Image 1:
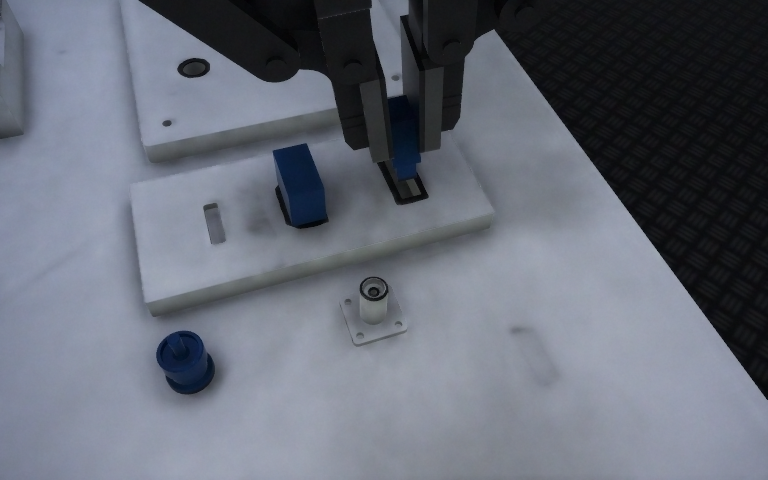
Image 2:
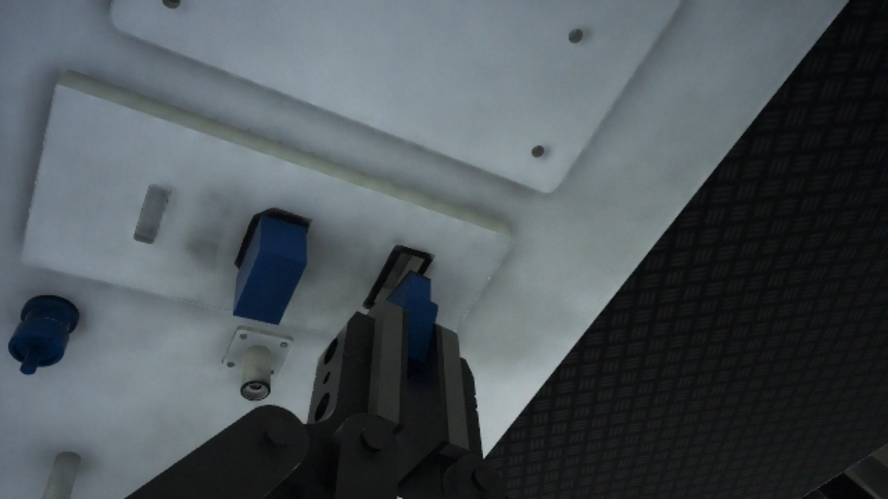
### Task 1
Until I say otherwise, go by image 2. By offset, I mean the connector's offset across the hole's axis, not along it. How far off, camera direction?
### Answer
1 mm too close to the camera.
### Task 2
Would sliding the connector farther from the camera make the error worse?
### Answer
No
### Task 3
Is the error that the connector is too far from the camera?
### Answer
No
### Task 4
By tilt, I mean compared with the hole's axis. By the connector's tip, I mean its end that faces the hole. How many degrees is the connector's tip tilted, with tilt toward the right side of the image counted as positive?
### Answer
10°
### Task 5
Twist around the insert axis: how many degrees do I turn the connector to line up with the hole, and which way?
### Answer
6°, counterclockwise
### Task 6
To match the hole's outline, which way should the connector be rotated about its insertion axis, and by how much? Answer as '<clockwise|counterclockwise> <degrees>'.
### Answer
counterclockwise 6
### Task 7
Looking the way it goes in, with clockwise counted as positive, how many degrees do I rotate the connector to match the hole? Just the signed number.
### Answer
-6
